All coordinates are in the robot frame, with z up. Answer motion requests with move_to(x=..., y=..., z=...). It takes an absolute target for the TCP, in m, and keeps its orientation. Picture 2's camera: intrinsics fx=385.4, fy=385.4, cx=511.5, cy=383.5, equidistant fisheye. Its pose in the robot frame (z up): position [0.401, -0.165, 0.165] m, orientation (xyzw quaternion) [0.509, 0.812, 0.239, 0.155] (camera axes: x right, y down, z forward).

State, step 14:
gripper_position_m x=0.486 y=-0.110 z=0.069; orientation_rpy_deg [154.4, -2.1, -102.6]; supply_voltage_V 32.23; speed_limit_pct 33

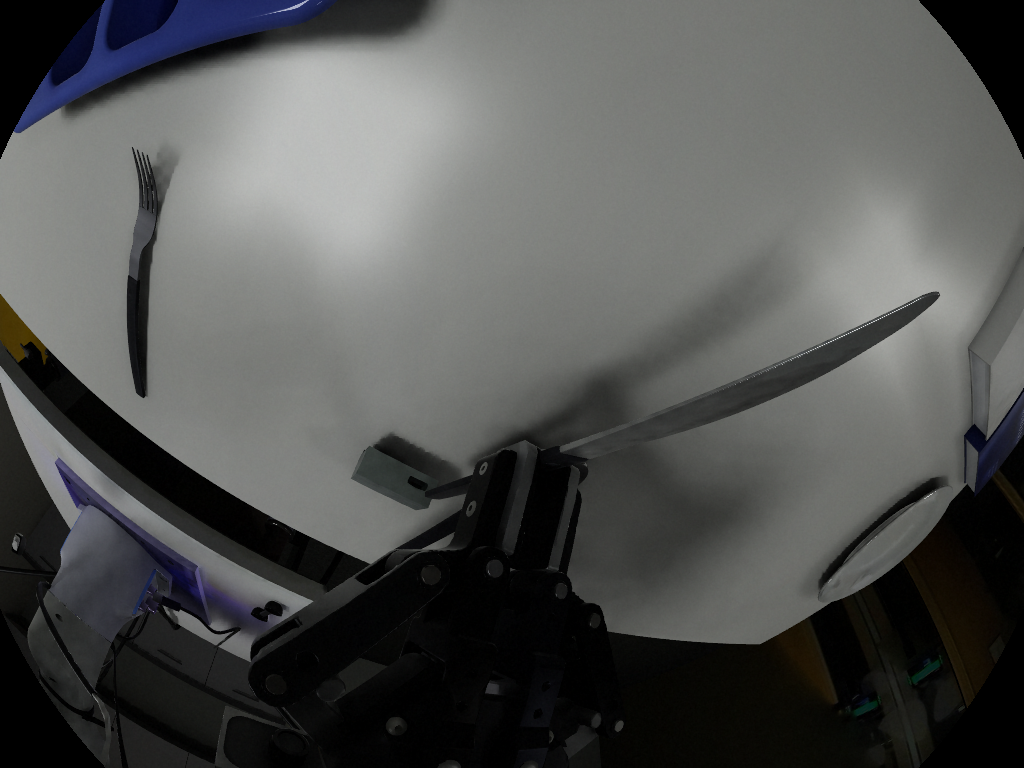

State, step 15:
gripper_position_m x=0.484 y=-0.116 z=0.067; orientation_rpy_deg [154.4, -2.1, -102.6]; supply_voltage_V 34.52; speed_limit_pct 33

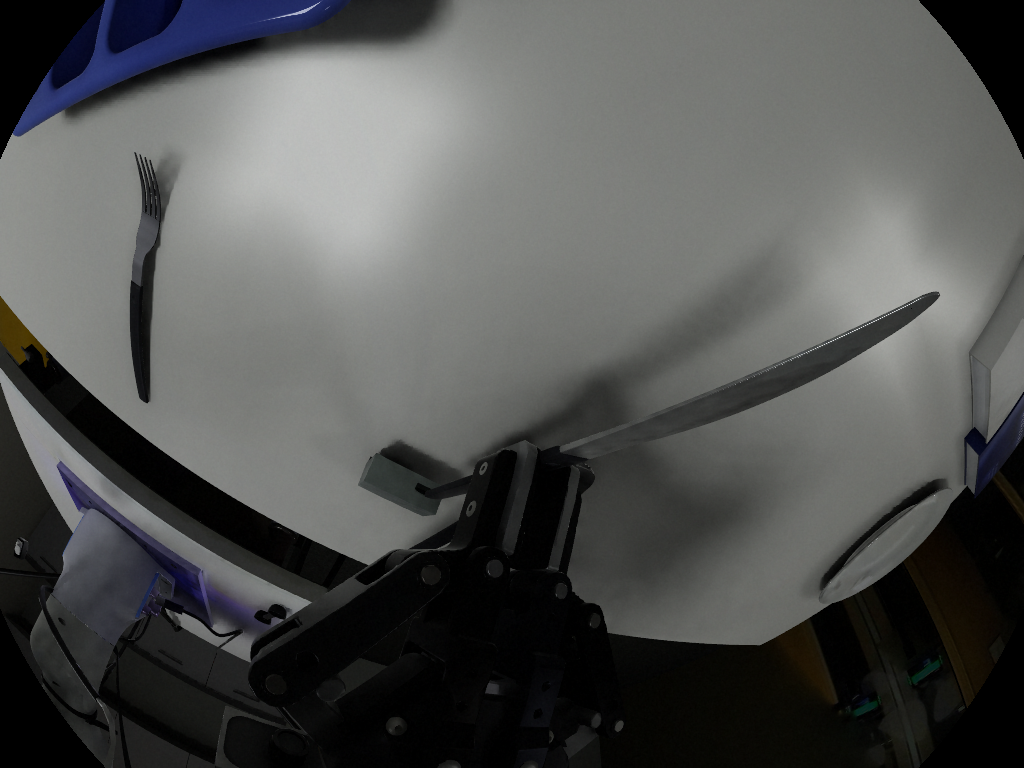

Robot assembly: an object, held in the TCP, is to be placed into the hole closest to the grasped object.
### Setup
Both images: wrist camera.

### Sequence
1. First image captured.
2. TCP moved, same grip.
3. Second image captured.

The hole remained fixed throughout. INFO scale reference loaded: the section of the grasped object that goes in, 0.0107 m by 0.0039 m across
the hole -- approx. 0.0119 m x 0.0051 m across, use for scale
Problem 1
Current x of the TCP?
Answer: 0.484
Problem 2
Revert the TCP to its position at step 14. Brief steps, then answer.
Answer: Now at x=0.484 y=-0.116 z=0.067
Move by x=0.002 y=0.006 z=0.002
x: 0.484 + 0.002 = 0.486
y: -0.116 + 0.006 = -0.110
z: 0.067 + 0.002 = 0.069
Answer: move_to(x=0.486, y=-0.110, z=0.069)
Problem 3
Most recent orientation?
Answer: [154.4, -2.1, -102.6]
